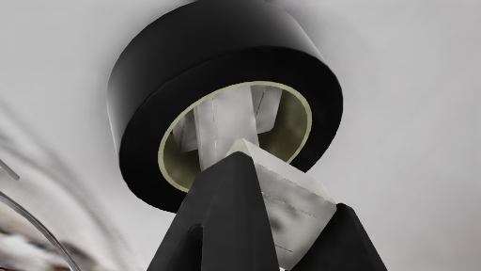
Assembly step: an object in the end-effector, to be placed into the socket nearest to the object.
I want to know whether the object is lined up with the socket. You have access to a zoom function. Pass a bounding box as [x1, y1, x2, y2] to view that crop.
[120, 20, 360, 260]
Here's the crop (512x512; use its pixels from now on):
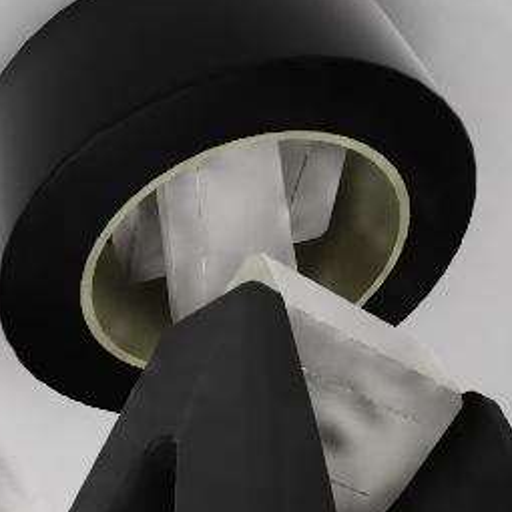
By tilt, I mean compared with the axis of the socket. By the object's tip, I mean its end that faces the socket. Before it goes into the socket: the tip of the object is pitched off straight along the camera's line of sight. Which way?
Away from the lens
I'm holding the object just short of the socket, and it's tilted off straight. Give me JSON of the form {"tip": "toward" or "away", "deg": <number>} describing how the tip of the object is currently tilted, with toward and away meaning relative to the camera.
{"tip": "away", "deg": 15}
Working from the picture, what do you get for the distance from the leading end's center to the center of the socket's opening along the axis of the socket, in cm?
1.66 cm
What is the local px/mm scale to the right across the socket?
8.7
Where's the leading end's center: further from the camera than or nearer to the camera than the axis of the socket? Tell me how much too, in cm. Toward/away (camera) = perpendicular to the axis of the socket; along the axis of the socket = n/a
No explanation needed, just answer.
nearer, 0.05 cm
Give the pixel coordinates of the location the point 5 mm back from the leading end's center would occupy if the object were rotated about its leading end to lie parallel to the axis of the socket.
(320, 415)
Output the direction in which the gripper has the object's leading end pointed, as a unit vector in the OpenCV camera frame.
[-0.25, -0.52, 0.82]
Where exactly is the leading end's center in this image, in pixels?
(302, 376)
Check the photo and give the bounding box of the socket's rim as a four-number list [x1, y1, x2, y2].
[92, 140, 400, 370]
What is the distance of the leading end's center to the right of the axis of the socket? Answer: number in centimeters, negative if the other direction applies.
0.02
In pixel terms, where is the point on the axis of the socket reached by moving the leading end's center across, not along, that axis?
(301, 379)
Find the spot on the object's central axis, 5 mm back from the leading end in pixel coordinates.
(317, 407)
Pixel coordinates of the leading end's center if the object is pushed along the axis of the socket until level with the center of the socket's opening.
(252, 263)
